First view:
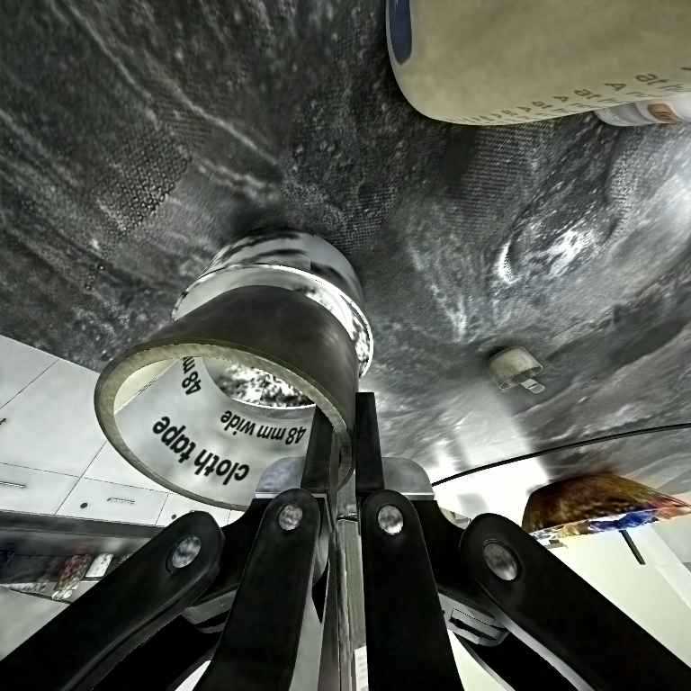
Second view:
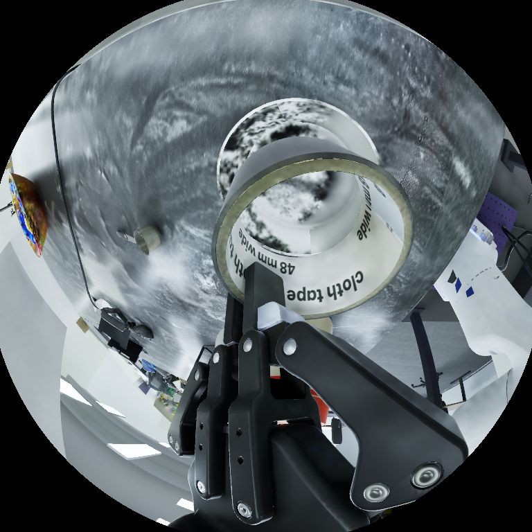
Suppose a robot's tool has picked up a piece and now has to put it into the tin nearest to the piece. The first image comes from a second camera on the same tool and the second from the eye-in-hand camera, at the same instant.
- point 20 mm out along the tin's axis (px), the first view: (273,381)
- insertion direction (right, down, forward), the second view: [0.22, -0.60, 0.77]
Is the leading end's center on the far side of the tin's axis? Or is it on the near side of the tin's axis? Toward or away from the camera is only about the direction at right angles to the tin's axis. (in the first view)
near side
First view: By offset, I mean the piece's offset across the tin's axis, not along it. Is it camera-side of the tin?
Yes.
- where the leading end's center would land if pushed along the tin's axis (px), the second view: (303,199)
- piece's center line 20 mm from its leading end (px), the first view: (262,392)
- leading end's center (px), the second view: (302,208)
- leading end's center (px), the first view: (276,367)
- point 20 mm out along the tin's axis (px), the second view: (295,191)
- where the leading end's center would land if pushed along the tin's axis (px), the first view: (281,342)
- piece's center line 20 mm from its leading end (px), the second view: (308,226)
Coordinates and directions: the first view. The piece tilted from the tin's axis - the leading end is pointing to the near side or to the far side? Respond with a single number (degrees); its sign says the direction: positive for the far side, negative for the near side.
10
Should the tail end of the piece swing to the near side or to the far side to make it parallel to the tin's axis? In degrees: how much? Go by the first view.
10° to the far side
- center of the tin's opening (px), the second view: (297,183)
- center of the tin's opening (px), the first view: (279,356)
